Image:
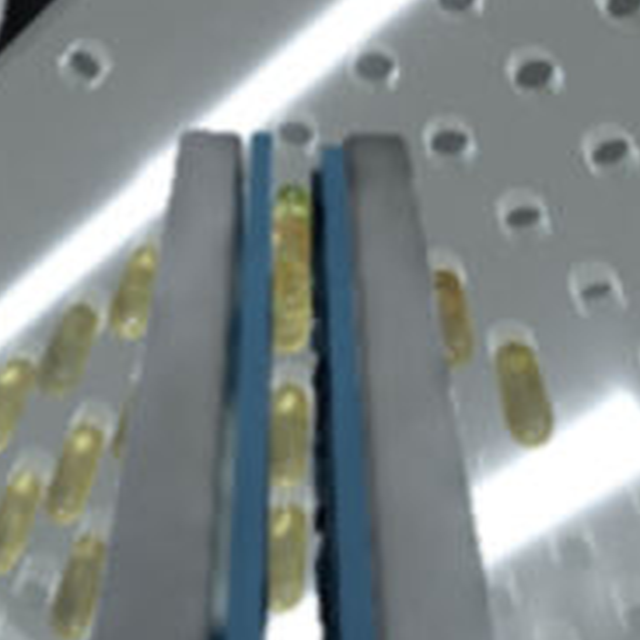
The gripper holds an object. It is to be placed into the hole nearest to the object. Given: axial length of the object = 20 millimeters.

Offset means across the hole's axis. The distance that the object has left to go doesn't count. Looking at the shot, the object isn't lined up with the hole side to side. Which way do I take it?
Left
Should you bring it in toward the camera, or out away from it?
Out away from it
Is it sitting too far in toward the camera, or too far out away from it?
Too far in toward the camera
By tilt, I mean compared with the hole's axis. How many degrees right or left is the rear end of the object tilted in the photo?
4.6° right.
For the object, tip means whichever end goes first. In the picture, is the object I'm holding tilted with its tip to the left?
Yes
